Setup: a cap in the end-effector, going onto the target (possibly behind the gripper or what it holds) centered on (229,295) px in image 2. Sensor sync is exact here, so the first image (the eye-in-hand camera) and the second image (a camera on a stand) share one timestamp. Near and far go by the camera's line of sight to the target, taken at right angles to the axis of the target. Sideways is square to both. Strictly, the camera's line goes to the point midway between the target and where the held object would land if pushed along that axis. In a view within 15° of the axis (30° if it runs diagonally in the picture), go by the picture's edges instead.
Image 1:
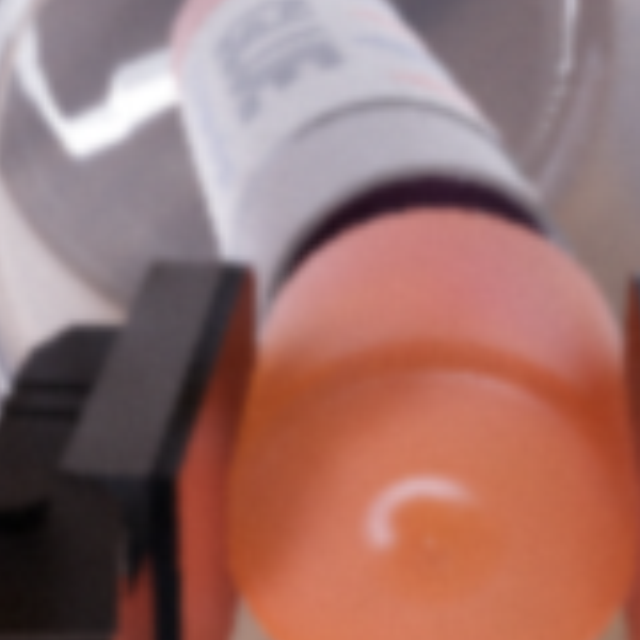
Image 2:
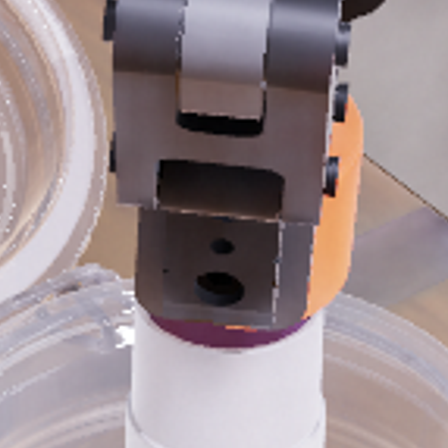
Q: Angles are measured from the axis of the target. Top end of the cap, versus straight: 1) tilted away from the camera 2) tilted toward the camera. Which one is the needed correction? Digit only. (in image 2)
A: 1
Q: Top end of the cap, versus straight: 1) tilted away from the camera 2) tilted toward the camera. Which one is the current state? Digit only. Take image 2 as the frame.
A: 2
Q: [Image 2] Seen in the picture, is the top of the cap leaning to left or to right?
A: right
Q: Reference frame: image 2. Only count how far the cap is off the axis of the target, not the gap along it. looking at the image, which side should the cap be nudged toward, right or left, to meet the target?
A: left
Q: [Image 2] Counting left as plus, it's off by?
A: -2 mm
